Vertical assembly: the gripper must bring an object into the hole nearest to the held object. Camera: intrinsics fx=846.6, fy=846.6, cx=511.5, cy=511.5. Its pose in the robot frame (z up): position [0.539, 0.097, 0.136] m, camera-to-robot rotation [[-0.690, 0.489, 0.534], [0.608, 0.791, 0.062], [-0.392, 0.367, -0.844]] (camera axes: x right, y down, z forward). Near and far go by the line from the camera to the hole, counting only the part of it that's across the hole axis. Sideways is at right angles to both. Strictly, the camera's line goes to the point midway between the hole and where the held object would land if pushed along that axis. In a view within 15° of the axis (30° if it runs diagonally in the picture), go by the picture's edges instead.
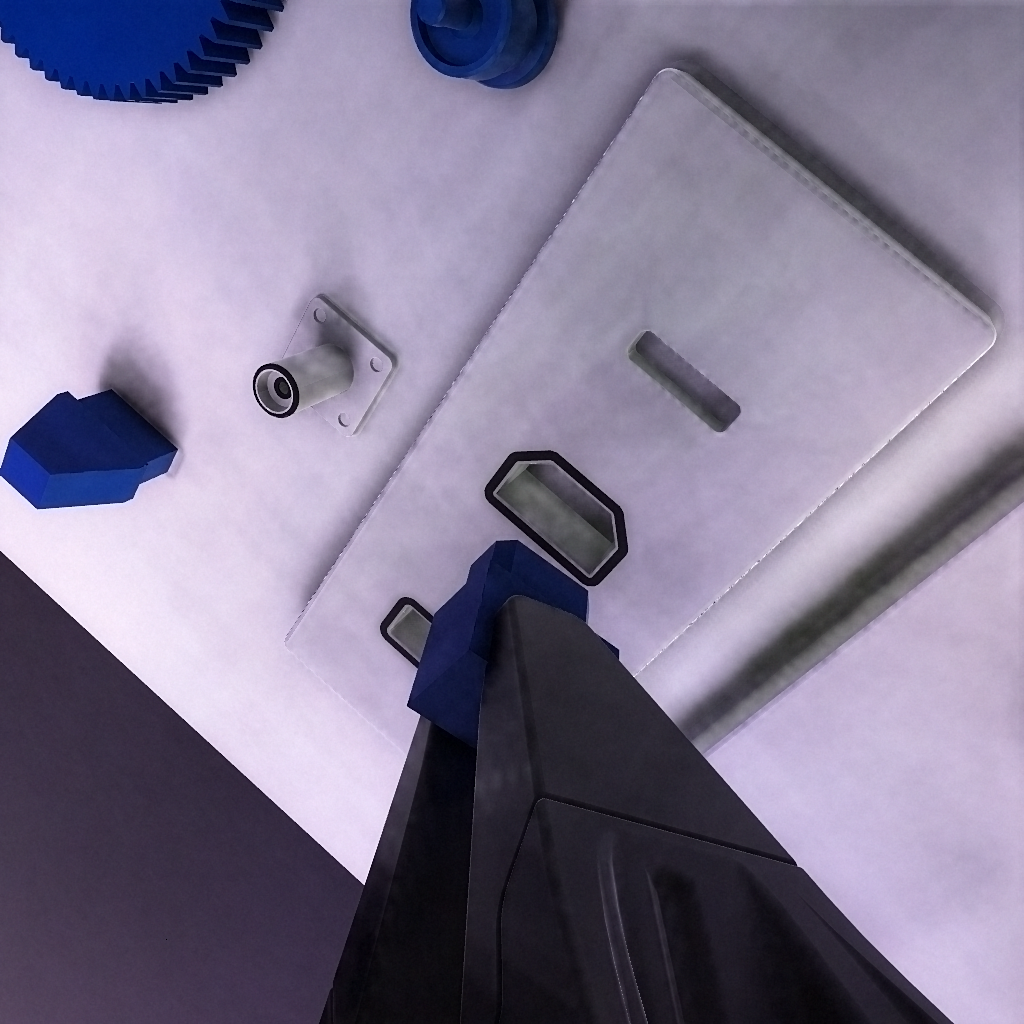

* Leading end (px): (534, 582)
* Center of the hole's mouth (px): (561, 512)
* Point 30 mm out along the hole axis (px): (473, 605)
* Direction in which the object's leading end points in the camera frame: [0.12, -0.55, 0.82]
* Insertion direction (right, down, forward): [0.39, -0.37, 0.84]
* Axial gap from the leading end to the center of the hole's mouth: 12.0 mm
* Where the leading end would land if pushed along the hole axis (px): (564, 547)
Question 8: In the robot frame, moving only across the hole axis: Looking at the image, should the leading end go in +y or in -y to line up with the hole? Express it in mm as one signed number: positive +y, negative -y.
-4.7
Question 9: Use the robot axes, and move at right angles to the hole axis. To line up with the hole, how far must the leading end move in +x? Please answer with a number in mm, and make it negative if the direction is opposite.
-3.2
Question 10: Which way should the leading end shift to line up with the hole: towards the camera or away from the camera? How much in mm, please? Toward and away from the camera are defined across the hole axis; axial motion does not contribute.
4.2 mm towards
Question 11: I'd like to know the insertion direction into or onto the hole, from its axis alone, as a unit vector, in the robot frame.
[0.00, 0.00, -1.00]
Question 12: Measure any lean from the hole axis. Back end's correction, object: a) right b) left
b
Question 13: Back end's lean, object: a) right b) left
a
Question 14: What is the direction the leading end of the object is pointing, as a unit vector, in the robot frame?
[0.08, -0.31, -0.95]
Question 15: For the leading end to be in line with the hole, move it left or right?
Left
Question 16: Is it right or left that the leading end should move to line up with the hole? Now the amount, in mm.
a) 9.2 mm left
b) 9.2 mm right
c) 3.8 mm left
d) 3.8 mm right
c
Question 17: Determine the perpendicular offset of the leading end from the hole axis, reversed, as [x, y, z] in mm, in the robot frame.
[-3.2, -4.7, 0.0]
